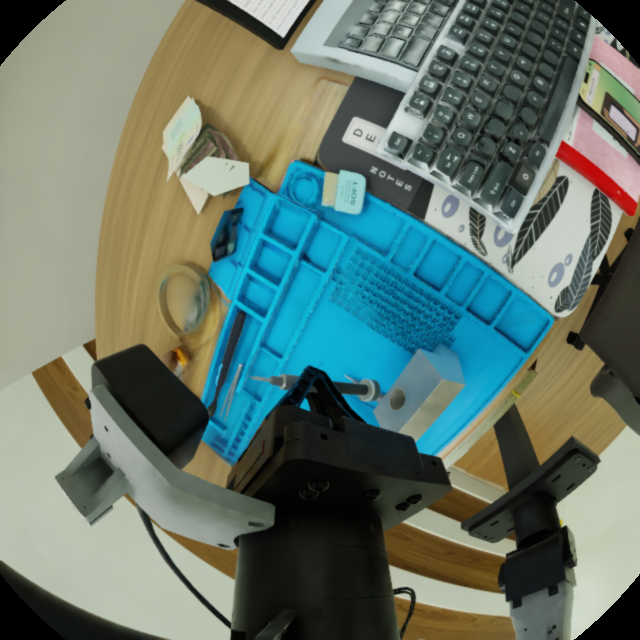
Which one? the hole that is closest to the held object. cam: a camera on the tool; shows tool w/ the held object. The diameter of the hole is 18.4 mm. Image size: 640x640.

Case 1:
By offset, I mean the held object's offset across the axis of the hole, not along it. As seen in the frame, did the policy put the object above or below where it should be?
Above
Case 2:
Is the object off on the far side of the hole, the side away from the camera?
No
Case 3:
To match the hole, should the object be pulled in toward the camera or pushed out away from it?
Pushed out
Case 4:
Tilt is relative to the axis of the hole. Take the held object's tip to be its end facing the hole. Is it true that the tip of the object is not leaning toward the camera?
Yes
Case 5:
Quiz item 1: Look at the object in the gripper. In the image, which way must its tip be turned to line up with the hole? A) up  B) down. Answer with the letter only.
B
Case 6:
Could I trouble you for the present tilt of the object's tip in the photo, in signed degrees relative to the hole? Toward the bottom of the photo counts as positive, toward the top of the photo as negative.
-5°
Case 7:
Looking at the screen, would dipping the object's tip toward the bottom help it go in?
Yes
